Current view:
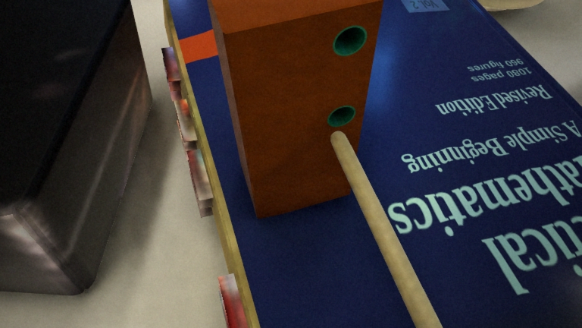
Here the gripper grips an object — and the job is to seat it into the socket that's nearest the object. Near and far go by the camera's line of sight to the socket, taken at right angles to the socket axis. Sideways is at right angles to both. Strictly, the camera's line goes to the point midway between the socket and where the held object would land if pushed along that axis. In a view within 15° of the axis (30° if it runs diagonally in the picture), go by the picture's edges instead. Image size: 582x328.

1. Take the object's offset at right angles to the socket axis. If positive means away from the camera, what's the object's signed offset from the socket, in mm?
+1 mm
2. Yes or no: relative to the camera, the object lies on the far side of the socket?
Yes
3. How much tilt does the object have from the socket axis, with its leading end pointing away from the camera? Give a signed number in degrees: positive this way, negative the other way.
1
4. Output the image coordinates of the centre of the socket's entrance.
(341, 116)
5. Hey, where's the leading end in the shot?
(336, 135)
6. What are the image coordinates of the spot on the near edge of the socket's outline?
(338, 109)
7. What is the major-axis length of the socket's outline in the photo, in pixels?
27 px
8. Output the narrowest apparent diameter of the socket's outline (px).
16 px
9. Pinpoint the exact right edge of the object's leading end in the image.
(343, 131)
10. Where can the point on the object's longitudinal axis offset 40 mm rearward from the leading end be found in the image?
(399, 267)
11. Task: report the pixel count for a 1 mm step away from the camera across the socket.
2.1
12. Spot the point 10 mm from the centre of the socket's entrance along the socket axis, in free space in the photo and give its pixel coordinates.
(355, 143)
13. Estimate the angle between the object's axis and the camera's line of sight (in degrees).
54 degrees
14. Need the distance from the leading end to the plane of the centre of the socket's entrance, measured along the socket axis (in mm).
4 mm
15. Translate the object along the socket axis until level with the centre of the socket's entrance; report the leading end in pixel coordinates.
(330, 123)
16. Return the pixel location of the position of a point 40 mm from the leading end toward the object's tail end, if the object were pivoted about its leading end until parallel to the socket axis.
(400, 268)
